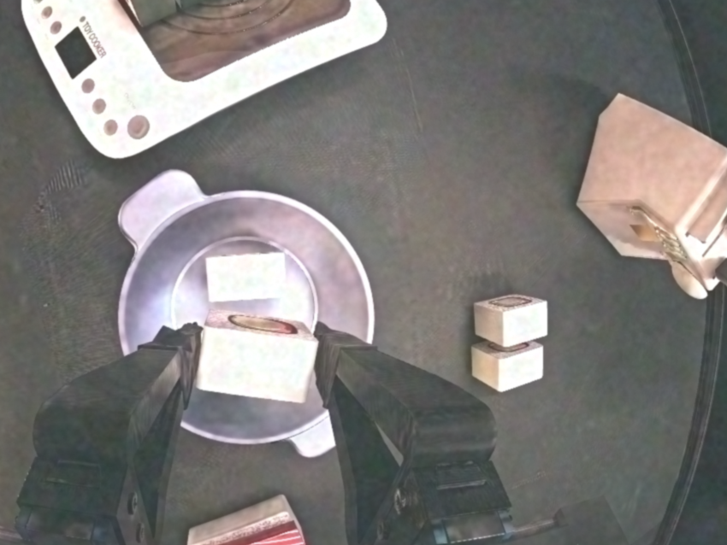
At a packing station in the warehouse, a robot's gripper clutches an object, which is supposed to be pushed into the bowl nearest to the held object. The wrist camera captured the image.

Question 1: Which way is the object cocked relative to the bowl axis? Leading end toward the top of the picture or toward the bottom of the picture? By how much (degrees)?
0°
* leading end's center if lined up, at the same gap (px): (252, 335)
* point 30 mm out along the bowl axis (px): (253, 340)
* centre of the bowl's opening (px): (249, 324)
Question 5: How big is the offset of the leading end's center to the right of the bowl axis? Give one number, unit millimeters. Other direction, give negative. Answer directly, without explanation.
0.3
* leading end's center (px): (252, 340)
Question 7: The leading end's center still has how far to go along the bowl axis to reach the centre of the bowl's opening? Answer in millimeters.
Can't tell exactly from nearly end-on: probably 9 to 29 mm. A look from the side would help.
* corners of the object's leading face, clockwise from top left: (210, 307), (302, 321), (292, 371), (203, 359)
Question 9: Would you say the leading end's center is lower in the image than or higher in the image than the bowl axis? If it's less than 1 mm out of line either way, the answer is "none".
lower
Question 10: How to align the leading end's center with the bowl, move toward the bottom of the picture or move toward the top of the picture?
up
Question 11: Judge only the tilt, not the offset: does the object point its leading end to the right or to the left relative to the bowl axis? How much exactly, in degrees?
0°
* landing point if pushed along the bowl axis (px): (249, 329)
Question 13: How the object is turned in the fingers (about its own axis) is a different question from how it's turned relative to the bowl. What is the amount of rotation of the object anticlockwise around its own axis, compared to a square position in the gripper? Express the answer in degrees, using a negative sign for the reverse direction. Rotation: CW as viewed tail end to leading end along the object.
-7
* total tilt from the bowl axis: 0°
